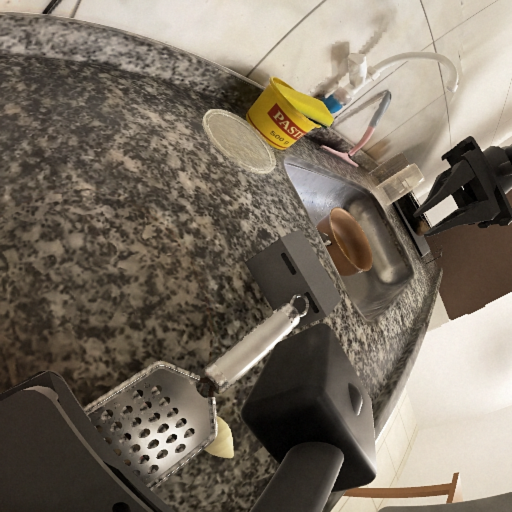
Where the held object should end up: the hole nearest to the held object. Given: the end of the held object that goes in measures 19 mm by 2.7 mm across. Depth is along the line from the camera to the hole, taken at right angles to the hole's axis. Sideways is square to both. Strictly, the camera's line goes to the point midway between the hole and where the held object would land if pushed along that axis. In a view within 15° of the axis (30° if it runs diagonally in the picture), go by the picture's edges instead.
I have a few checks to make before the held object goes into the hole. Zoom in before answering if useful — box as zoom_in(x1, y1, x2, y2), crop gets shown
zoom_in(260, 250, 360, 350)
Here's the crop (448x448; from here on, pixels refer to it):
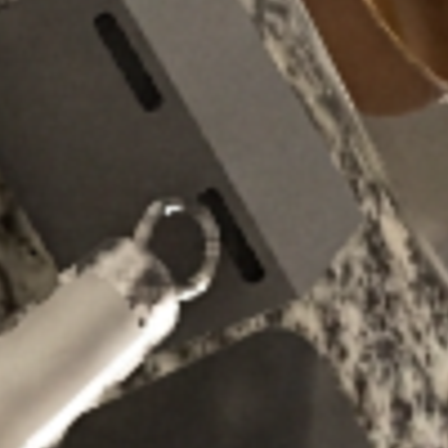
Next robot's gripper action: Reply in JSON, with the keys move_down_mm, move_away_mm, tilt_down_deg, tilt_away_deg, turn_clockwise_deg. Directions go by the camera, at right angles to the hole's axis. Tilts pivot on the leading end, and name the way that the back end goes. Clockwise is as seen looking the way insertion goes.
{"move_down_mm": 5.7, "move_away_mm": -0.1, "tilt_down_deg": 0, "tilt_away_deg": -8, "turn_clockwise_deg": -2}
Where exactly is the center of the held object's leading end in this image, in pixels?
[210, 216]
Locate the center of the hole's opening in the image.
[231, 236]
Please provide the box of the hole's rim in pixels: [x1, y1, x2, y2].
[197, 187, 265, 284]
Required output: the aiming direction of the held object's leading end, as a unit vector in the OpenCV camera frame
[0.64, -0.37, 0.67]
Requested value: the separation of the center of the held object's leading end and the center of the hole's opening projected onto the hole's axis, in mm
0
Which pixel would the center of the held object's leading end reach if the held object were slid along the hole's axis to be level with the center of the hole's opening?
[211, 215]
